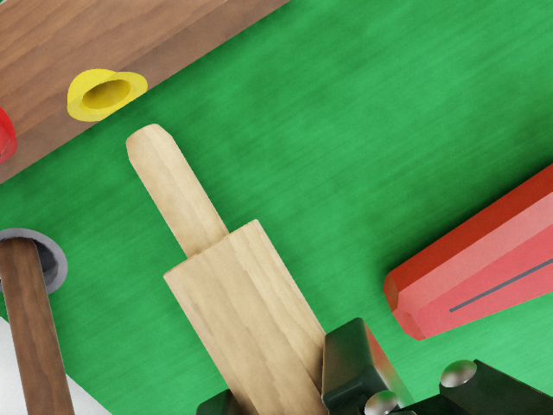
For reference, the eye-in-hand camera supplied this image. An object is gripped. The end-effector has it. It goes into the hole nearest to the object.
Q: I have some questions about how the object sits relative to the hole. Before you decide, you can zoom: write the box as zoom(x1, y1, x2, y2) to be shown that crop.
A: zoom(0, 50, 270, 320)
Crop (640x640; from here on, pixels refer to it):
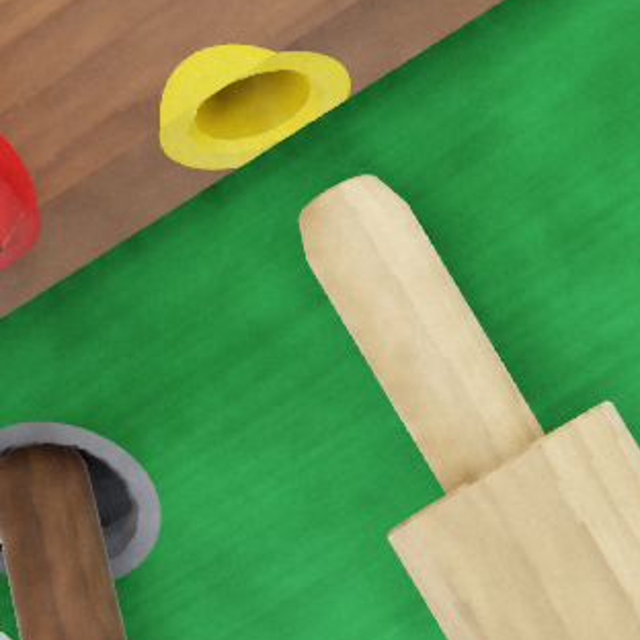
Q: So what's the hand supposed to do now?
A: Swing the object's tail end 6° left and 12° towards the camera, pivoting on its leading end. Shift the object 3 mm left. Then push it straight in.
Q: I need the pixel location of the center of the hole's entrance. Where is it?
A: (256, 111)
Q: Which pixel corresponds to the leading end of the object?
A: (335, 195)
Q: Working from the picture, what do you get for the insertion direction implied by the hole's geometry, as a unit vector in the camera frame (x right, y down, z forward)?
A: [-0.43, -0.87, 0.24]
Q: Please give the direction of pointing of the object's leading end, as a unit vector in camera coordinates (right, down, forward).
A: [-0.51, -0.86, 0.01]
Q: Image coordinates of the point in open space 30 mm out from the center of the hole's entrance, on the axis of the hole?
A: (423, 484)
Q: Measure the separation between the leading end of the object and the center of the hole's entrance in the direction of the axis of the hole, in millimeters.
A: 9 mm
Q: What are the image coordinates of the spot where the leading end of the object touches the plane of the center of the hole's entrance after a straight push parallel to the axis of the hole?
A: (289, 94)
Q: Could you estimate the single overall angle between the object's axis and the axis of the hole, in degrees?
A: 14°
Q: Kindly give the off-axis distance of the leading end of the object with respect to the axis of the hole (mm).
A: 3 mm
